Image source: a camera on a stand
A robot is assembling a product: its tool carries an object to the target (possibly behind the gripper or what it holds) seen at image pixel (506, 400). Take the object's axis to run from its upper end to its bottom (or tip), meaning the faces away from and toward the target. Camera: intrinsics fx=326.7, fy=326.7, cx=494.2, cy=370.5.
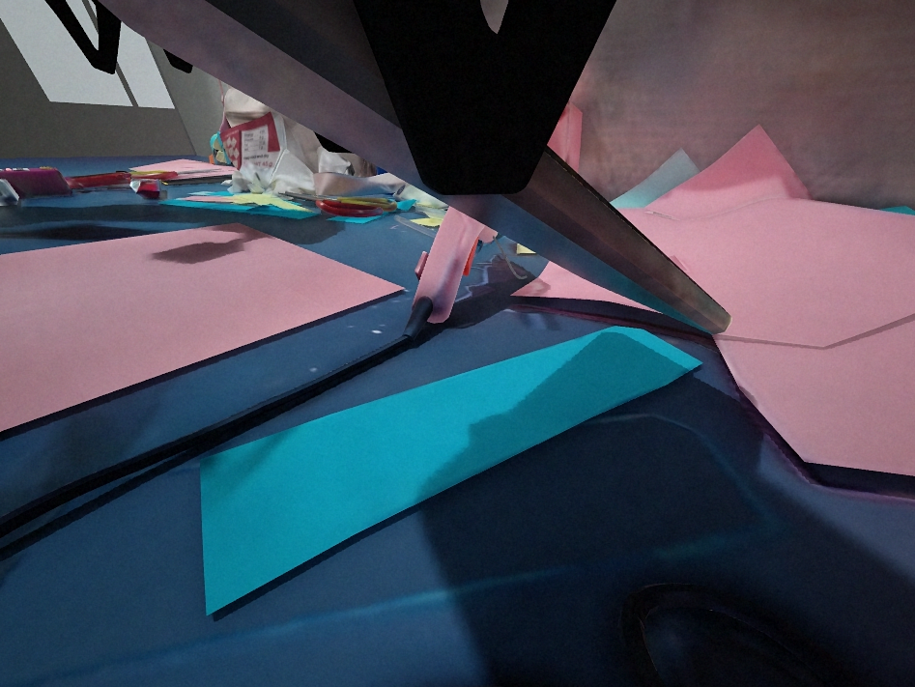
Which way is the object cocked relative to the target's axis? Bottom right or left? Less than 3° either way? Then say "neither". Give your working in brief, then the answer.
Bottom at (516, 232)
10 mm back along its center line: (531, 197)
If it were straight, that would be at (518, 194)
The difference has a component of 13.2 px right
At about 3.53 px/mm, that's 13.2 / 3.53 = 3.7 mm
Its upper end leans asin(3.7 / 10) = 22° that way, so its bottom points left
So: left
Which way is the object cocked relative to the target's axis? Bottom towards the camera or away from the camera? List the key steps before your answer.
If it were straight, the object would be seen about 77° from end-on
It's seen about 94° from end-on
Its upper end leans 94 - 77 = 17° away from the camera, so its bottom points towards the camera
So: towards
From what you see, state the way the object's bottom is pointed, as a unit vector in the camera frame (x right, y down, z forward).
[-0.41, 0.86, 0.31]
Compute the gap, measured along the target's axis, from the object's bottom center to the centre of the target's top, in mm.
66.0 mm
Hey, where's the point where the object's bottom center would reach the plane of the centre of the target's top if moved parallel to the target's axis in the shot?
(506, 400)
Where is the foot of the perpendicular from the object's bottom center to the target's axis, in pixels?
(516, 232)
